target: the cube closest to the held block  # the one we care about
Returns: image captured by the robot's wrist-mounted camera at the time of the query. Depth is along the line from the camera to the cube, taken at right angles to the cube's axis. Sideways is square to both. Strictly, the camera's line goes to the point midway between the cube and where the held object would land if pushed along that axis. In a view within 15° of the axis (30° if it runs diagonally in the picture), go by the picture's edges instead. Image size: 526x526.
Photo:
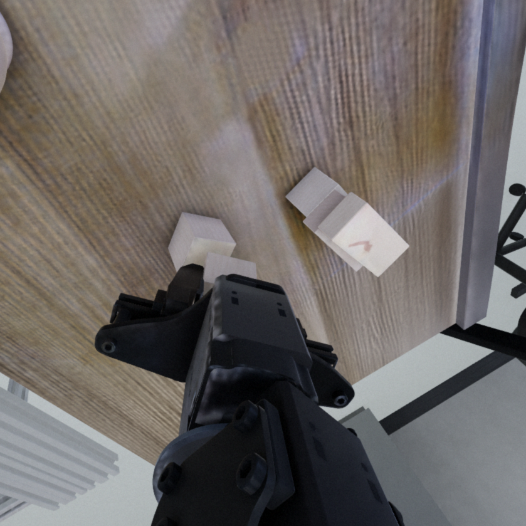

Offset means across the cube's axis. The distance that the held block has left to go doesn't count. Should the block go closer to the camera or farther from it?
Closer
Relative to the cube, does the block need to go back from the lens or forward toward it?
Forward toward the lens, 4.6 mm.
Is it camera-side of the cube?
No.
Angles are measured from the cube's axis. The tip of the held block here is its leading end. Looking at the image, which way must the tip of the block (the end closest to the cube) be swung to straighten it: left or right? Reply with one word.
left
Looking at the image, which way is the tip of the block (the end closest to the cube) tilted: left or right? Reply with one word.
right
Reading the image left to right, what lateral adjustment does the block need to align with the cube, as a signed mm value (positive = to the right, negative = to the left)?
-5.4 mm
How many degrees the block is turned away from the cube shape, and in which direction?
9° counterclockwise
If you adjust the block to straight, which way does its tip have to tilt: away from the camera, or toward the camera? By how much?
Toward the camera, 14 degrees
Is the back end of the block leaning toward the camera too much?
Yes
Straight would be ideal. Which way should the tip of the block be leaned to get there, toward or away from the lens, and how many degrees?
Toward the lens, 14°
